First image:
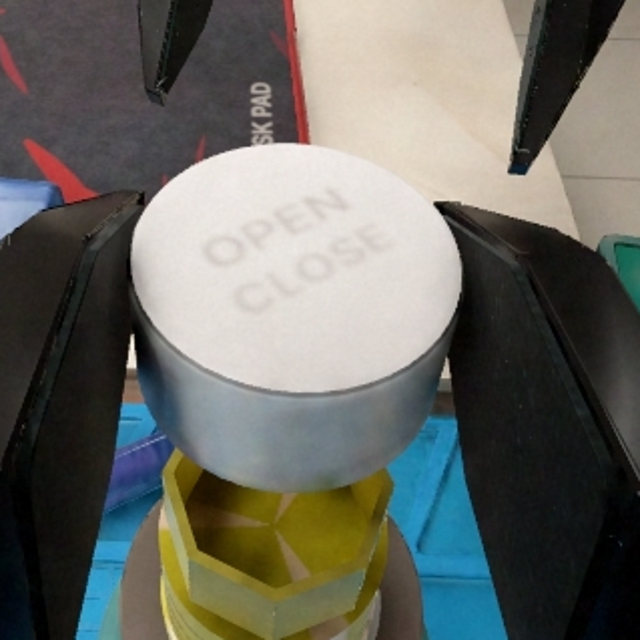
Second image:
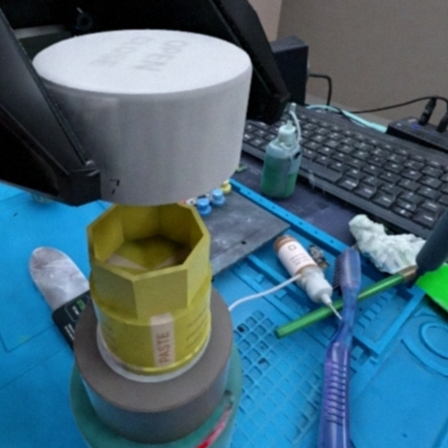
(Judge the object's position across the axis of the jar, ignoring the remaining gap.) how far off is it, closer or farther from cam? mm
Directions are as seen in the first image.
farther, 4 mm

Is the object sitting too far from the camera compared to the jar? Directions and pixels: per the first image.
Yes

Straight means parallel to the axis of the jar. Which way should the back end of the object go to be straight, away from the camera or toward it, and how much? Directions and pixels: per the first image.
Toward the camera, 2.1 degrees.

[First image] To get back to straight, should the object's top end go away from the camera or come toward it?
Toward
